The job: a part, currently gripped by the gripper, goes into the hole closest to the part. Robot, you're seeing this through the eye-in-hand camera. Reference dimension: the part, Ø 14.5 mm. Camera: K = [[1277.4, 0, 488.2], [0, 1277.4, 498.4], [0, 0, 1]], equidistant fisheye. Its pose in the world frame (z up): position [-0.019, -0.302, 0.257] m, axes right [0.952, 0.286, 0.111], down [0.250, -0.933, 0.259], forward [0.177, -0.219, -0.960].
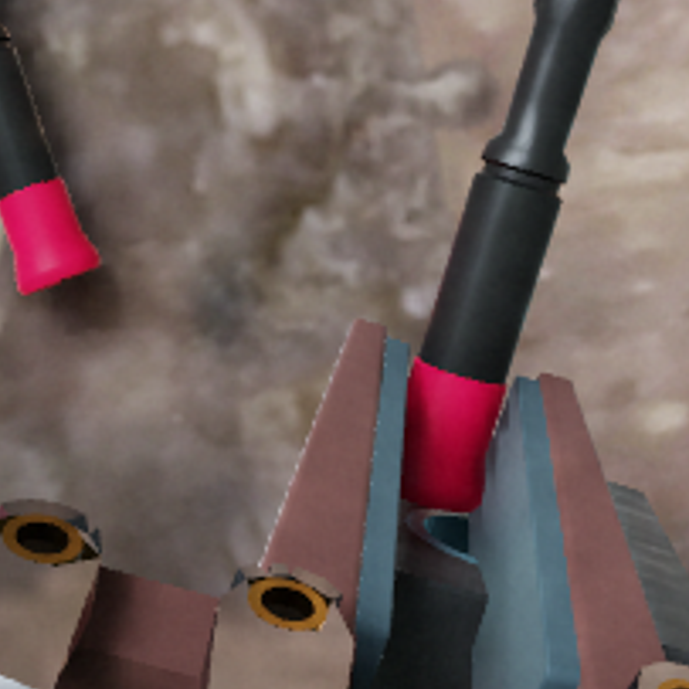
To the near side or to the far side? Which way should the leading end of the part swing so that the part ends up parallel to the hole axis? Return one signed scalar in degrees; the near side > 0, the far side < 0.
1
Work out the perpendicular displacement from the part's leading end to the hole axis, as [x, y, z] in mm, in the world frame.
[10.6, 0.0, 1.4]
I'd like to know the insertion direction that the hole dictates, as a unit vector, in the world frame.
[0.00, -1.00, 0.00]
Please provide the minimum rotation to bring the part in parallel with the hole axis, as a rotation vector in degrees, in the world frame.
[-1, 0, 0]
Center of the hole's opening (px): (499, 544)
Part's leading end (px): (424, 492)
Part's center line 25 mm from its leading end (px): (484, 297)
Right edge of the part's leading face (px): (480, 510)
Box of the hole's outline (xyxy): [423, 515, 575, 575]
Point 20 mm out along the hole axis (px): (546, 391)
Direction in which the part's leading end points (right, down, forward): [-0.29, 0.93, 0.23]
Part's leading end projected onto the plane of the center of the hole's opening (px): (416, 520)
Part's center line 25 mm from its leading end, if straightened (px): (482, 297)
